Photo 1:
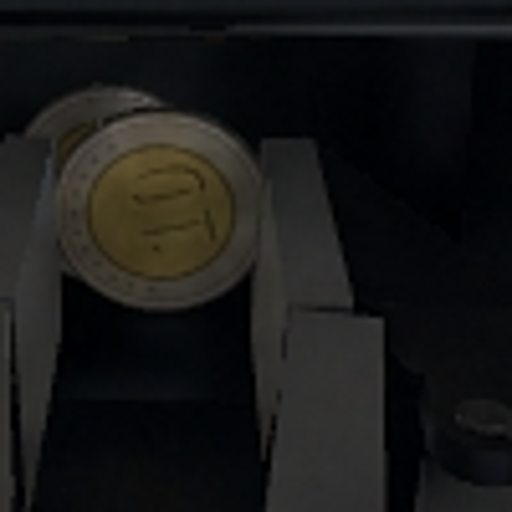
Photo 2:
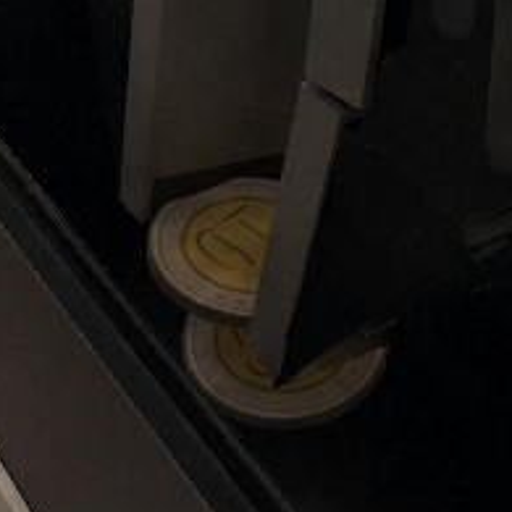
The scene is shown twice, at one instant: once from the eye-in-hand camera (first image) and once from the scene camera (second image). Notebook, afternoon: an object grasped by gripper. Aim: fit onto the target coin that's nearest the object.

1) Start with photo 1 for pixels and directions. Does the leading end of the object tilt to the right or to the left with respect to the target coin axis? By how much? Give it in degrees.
0 degrees
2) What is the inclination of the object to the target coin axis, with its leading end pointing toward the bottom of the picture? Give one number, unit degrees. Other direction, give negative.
-12
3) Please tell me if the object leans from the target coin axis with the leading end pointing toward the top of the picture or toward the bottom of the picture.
up
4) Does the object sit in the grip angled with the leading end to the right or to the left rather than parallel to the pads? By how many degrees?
Hard to tell from this view: probably between 56 degrees left and 17 degrees right. I'd look again from closer, or from another side.
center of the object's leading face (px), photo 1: (160, 208)
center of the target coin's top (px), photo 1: (108, 187)
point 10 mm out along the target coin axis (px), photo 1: (103, 205)
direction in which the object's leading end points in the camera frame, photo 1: [0.06, -0.42, 0.91]
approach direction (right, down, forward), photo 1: [0.07, -0.23, 0.97]
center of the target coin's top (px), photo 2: (282, 334)
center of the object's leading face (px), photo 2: (250, 254)
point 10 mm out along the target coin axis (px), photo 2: (279, 287)
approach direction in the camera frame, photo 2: [0.20, 0.58, 0.79]
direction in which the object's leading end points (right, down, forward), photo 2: [0.02, 0.68, 0.74]
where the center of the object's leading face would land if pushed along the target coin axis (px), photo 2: (254, 299)
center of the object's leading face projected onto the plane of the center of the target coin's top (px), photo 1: (162, 191)
